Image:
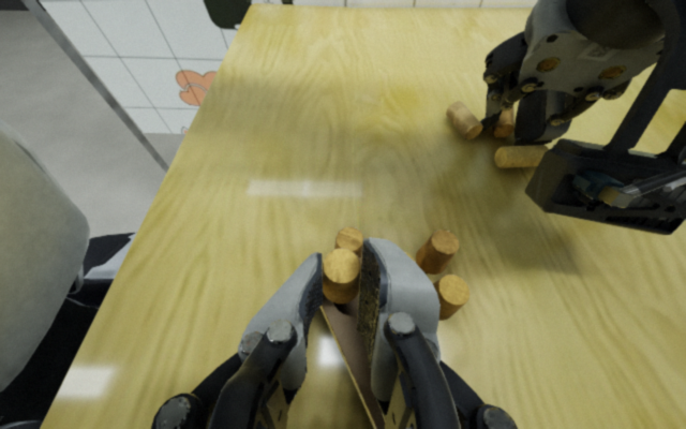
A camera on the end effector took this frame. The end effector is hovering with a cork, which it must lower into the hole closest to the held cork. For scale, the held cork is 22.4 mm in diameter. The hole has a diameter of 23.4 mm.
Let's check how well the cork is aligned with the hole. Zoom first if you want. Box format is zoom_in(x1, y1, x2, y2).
zoom_in(310, 220, 420, 330)
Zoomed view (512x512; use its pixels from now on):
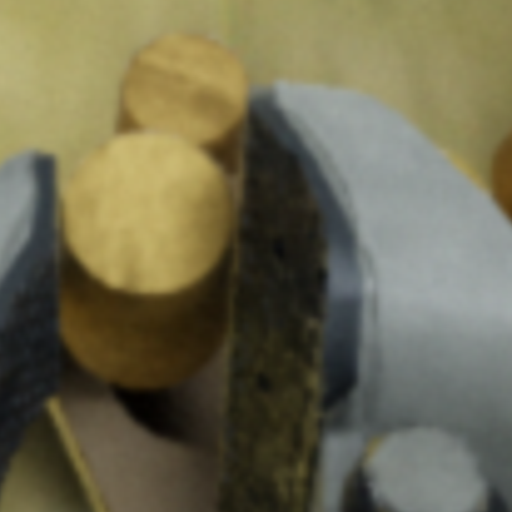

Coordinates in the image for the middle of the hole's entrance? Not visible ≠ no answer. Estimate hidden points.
[197, 345]

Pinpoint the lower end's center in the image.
[144, 296]

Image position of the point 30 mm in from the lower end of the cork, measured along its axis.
[148, 210]

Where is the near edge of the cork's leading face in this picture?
[135, 390]

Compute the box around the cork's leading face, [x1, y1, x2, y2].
[52, 209, 235, 391]

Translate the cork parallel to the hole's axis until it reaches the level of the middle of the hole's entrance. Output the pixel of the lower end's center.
[144, 302]

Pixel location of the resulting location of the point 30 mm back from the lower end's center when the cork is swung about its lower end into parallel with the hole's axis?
[145, 204]

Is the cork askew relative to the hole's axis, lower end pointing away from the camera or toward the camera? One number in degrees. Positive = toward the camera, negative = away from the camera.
-1

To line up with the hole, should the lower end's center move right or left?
Right

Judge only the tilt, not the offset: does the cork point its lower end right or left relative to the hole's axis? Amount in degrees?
Left, 1°

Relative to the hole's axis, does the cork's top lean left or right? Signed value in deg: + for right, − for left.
1

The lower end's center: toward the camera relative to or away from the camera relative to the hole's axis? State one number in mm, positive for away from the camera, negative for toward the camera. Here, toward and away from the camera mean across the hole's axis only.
4.7

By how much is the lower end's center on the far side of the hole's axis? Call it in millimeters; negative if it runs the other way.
4.7
